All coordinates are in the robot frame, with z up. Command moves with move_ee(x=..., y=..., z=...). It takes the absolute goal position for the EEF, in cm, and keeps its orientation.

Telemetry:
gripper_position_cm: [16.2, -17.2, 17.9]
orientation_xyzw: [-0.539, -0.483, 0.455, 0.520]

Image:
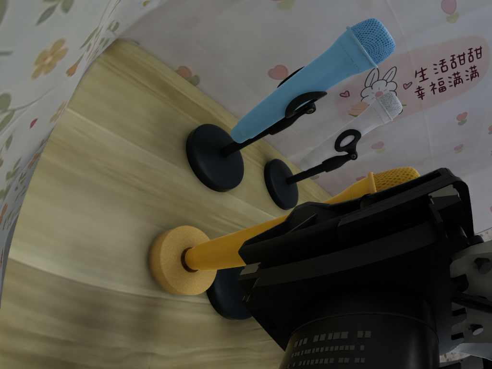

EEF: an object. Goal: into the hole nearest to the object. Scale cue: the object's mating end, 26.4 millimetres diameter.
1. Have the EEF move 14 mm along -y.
move_ee(x=16.2, y=-18.6, z=17.9)
